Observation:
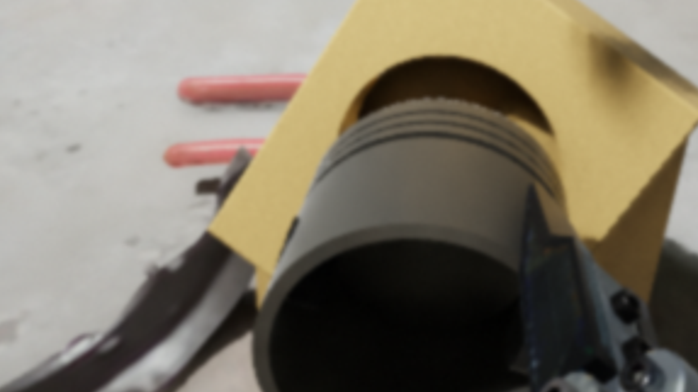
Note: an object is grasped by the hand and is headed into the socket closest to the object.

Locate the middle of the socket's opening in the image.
(446, 169)
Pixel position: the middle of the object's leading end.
(439, 212)
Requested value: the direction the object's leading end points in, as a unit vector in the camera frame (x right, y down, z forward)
[0.01, -0.39, 0.92]
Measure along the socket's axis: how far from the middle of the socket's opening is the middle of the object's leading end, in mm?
26 mm
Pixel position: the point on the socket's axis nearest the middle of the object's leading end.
(420, 204)
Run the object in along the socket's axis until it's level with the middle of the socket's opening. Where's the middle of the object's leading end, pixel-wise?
(463, 176)
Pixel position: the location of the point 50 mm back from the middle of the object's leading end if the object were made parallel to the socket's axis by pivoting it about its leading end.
(370, 315)
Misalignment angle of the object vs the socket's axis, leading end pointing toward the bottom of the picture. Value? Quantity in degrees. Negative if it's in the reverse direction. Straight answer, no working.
-11
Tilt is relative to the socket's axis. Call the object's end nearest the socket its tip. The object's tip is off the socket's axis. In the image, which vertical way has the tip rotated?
Up
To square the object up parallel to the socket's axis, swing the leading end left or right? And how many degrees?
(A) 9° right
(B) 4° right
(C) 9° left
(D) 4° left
A
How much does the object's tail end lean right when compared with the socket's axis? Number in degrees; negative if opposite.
9
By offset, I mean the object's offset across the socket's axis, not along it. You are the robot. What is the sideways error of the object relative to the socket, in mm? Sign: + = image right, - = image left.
+5 mm
